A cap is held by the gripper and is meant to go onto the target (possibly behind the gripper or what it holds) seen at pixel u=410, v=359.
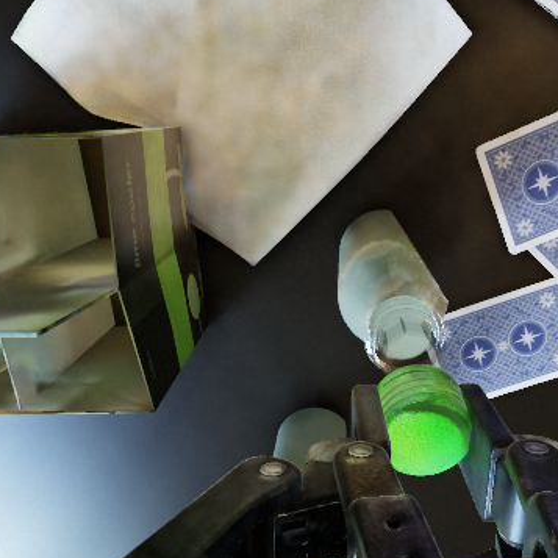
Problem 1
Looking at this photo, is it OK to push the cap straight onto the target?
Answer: Not yet. Tilt the cap's rear end 9.3° closer to the camera, pivoting on its leading end. Shift the cap 1.6 mm right and 1.6 mm closer to the camera. Then push it straight on.
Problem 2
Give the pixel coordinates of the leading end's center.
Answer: (416, 401)
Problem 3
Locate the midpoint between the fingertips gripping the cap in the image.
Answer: (414, 415)
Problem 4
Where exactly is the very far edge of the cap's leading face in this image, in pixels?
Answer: (425, 435)
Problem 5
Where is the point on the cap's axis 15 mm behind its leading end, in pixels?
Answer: (424, 434)
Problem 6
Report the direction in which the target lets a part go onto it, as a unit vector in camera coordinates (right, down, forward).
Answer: [-0.02, -0.37, 0.93]
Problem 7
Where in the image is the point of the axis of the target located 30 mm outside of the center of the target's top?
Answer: (422, 401)
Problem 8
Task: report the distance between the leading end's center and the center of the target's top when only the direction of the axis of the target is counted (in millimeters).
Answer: 26.0 mm
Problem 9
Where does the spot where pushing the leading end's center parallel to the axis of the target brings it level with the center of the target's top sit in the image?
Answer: (407, 365)
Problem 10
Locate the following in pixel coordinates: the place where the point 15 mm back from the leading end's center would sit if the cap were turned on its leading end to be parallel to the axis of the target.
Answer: (422, 427)
